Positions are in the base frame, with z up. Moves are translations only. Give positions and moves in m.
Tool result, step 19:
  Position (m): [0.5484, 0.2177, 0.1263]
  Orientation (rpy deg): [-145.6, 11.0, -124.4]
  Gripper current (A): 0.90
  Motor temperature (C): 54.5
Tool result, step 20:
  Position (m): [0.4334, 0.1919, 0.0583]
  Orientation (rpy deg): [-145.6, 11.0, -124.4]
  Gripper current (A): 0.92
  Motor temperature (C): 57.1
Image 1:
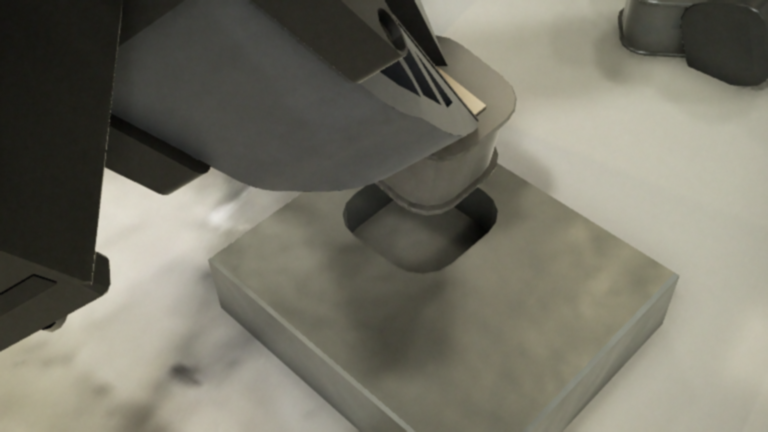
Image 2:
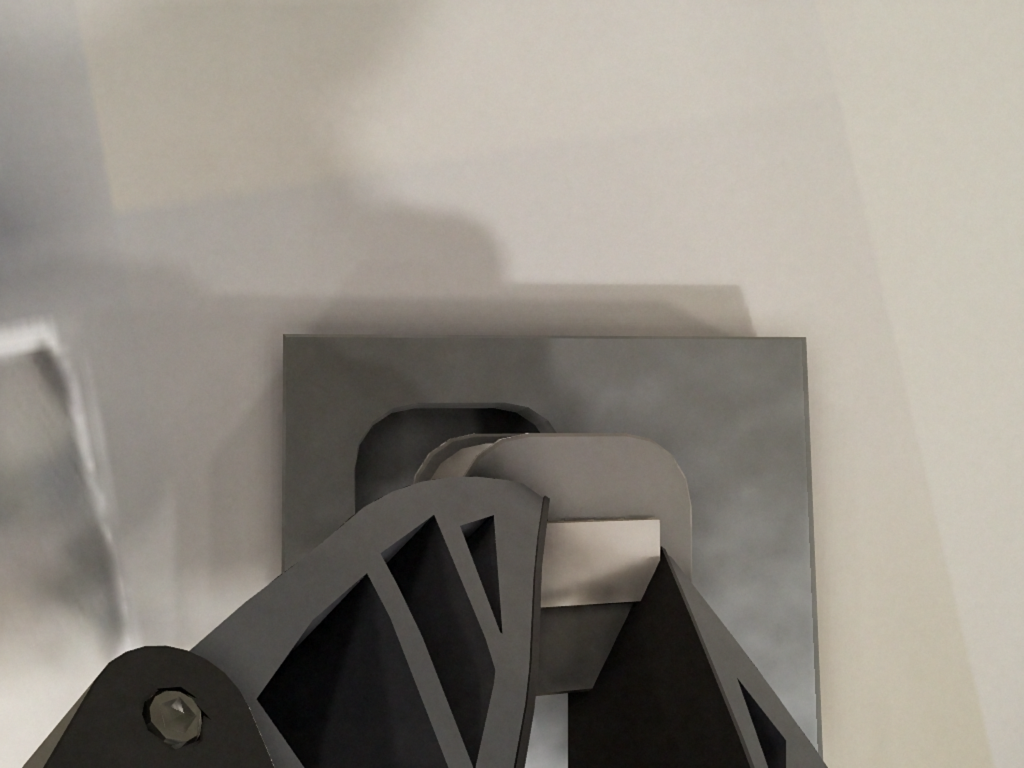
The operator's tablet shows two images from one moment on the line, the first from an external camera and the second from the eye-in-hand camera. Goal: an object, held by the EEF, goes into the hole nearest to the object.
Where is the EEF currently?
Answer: [0.4334, 0.1919, 0.0583]

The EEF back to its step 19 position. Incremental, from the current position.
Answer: [0.1150, 0.0258, 0.0680]

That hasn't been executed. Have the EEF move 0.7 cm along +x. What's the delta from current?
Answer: [0.0070, 0.0000, 0.0000]
